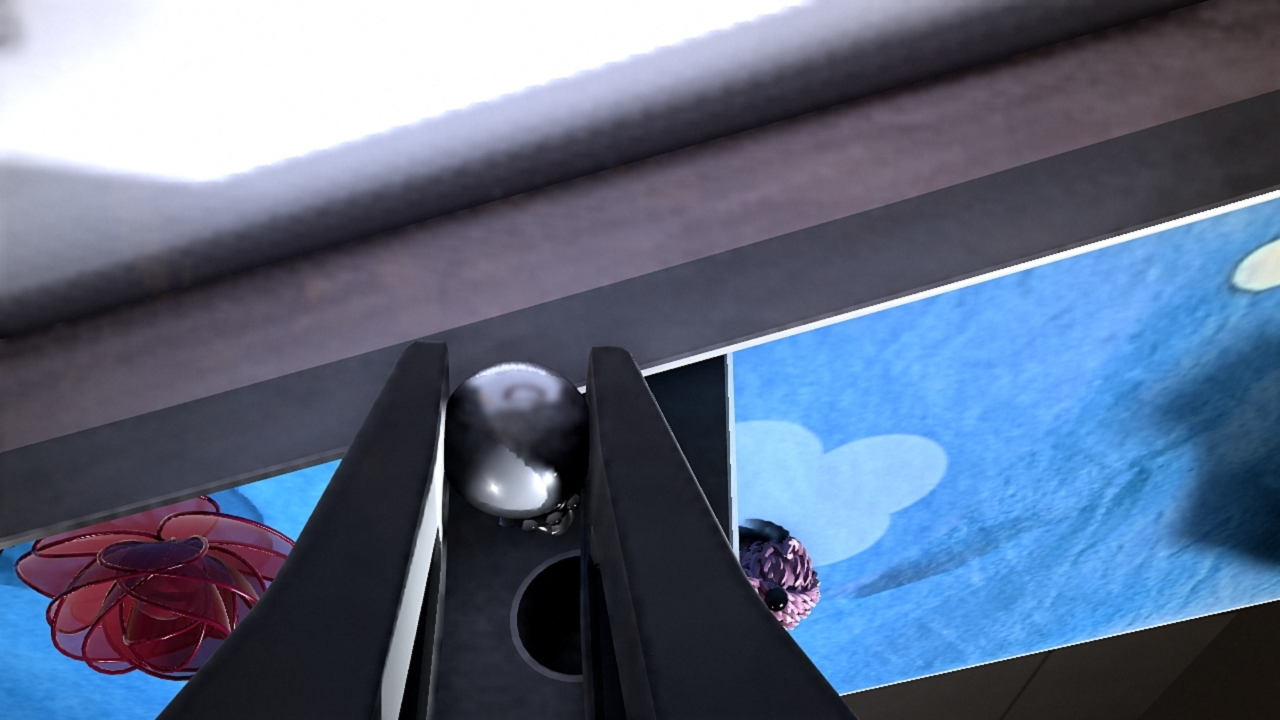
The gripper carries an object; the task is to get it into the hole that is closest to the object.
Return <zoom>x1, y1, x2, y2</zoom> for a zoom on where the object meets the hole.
<zoom>390, 260, 850, 720</zoom>
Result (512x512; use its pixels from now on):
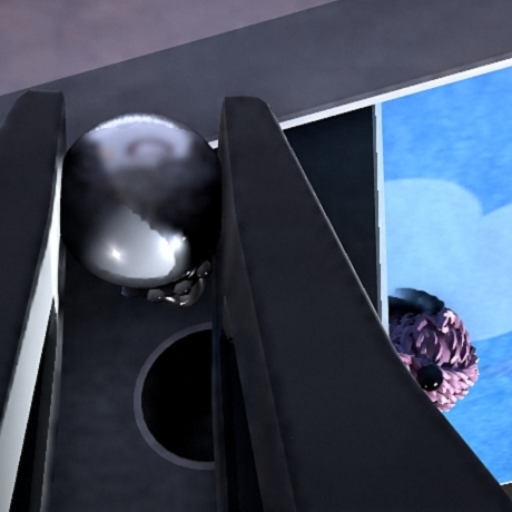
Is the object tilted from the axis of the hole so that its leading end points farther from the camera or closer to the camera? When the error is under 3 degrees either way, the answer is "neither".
neither
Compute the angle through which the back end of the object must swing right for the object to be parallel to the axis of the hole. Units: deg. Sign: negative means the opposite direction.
1
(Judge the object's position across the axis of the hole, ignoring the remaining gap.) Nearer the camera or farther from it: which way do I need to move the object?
Farther from it.
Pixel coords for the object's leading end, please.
(182, 303)
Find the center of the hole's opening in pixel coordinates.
(212, 393)
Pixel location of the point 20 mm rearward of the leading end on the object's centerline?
(129, 170)
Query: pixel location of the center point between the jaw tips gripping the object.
(142, 143)
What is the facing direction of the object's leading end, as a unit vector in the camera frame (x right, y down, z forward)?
[0.14, 0.60, 0.78]
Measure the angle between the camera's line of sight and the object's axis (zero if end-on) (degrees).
32 degrees
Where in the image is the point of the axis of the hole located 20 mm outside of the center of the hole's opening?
(177, 294)
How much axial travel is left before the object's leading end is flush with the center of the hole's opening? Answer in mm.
22.8 mm
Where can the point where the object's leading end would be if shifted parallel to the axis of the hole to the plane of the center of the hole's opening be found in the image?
(222, 415)
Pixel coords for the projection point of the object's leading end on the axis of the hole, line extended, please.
(171, 278)
